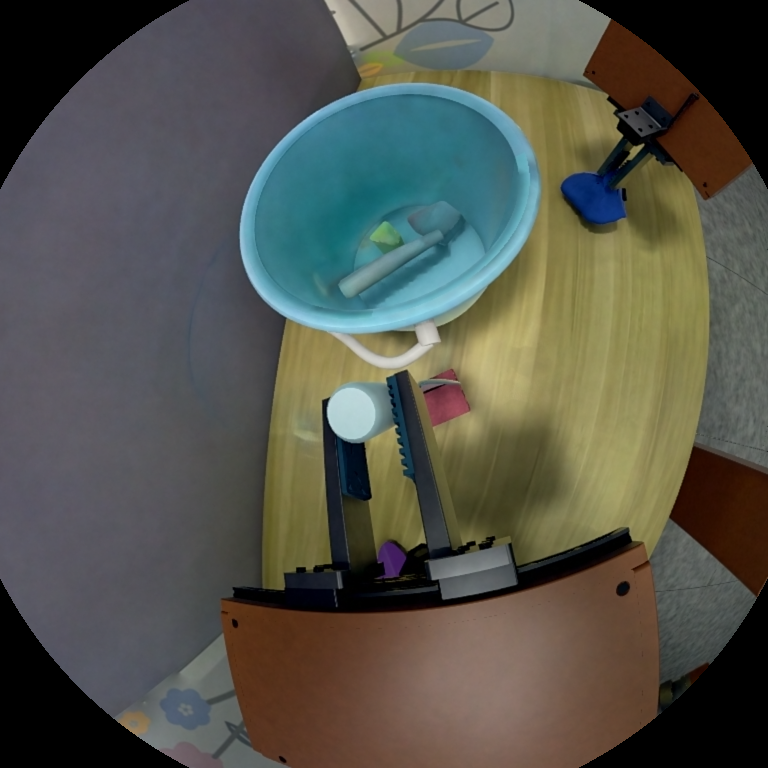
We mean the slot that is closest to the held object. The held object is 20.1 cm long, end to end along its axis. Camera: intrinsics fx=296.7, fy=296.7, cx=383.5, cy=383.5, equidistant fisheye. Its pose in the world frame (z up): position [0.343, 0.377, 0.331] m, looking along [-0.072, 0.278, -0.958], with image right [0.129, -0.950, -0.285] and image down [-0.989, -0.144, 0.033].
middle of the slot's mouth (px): x=426, y=389
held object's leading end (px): x=426, y=389
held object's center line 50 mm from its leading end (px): x=417, y=390
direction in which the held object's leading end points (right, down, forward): [0.28, 0.00, 0.96]
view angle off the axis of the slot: 9°
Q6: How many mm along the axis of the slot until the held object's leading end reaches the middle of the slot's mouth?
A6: Unclear from nearly end-on: probably 0 to 13 mm. A look from the side would help.
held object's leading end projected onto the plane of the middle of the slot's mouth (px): x=427, y=389
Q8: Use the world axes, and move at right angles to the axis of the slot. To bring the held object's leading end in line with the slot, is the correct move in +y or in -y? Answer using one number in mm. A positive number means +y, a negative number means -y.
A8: 1.5
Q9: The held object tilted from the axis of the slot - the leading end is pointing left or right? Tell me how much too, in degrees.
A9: 0°
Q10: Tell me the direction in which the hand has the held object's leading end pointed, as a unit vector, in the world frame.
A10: [-0.04, 0.00, -1.00]
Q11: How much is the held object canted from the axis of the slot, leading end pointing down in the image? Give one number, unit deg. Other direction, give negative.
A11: 2
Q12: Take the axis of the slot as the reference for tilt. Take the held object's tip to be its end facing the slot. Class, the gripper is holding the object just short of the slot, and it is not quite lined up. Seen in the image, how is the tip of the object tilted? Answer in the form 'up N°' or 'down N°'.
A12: down 2°
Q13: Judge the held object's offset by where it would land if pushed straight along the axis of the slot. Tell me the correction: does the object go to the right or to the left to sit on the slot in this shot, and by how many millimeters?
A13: To the left, 1.6 millimeters
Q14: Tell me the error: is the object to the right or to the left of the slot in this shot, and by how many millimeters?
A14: To the right, 1.6 millimeters
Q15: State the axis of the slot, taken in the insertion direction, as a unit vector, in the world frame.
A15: [0.00, 0.00, -1.00]
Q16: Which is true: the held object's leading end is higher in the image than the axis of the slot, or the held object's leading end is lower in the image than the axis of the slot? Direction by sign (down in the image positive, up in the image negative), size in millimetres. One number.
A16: -0.7
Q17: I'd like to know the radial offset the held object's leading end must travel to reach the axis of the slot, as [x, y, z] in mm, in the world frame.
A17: [-0.9, 1.5, 0.0]
